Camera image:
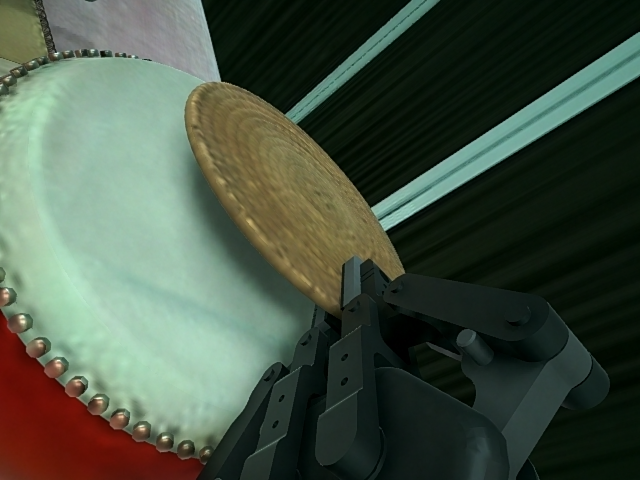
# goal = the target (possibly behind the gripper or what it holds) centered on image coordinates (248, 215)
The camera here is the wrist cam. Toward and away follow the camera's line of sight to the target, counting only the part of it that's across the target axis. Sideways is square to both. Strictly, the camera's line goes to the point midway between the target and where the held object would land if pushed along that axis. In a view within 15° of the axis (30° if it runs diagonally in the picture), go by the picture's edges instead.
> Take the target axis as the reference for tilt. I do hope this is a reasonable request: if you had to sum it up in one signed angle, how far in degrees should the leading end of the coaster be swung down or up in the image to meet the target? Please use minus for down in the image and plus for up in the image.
+3.9°
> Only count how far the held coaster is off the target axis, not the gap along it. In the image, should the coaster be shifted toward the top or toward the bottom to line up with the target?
Toward the top
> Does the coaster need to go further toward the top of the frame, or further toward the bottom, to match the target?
Further toward the top
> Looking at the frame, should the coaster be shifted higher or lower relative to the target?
Higher
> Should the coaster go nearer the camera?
Yes
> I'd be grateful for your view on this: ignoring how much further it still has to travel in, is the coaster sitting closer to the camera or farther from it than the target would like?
farther
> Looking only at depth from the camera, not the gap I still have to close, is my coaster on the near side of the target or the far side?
It's on the far side.
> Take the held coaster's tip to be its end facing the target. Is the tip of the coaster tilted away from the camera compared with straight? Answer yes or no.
no
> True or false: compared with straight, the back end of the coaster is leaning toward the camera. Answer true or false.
false
